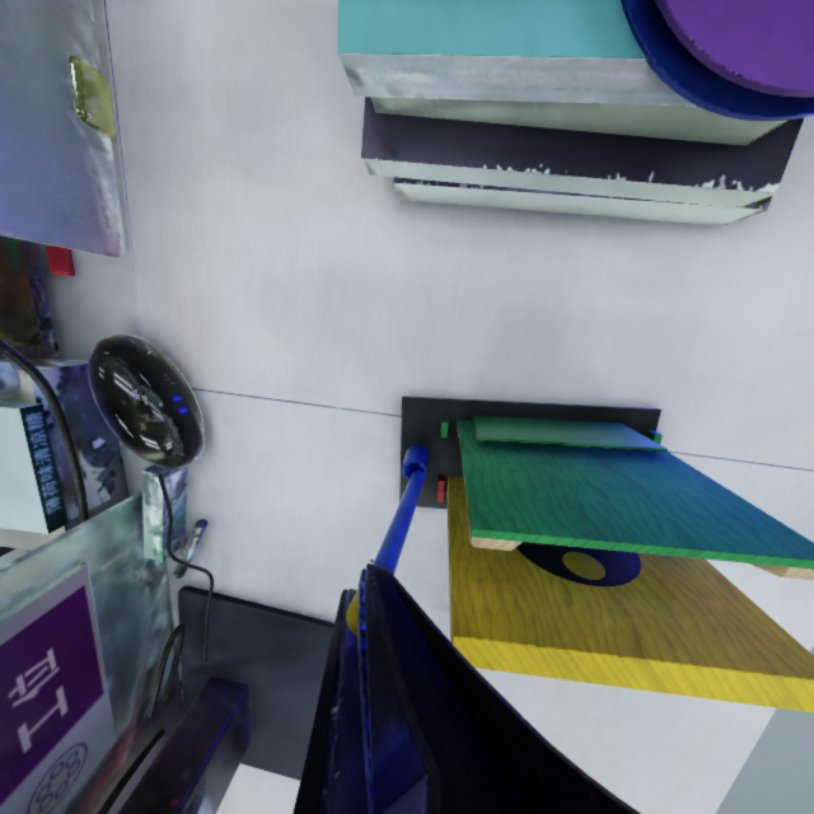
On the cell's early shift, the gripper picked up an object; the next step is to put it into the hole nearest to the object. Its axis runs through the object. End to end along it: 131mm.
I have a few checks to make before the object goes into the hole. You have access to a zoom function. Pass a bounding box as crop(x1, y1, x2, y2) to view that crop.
crop(360, 400, 490, 530)
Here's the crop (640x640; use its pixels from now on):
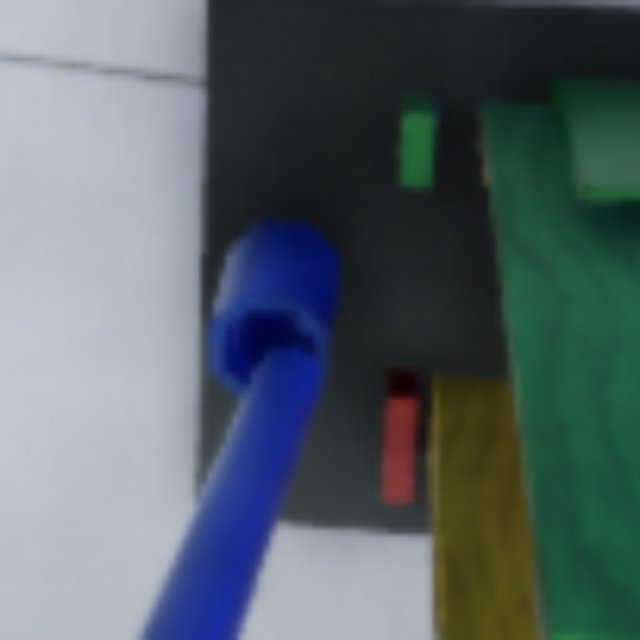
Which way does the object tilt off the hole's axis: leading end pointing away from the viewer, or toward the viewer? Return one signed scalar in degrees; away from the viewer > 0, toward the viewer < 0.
4
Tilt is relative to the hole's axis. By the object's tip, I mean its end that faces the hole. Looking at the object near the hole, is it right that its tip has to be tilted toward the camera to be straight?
Yes
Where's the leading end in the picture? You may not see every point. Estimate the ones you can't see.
(292, 369)
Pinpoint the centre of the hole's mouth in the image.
(268, 351)
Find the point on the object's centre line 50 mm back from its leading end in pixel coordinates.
(230, 530)
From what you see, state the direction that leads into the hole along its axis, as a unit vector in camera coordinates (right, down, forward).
[0.11, -0.25, 0.96]
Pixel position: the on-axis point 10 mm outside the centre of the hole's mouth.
(262, 382)
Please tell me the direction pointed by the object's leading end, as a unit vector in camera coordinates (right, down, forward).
[0.18, -0.16, 0.97]
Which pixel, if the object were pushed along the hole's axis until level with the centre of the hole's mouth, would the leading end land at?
(294, 358)
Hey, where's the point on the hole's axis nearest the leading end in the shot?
(266, 362)
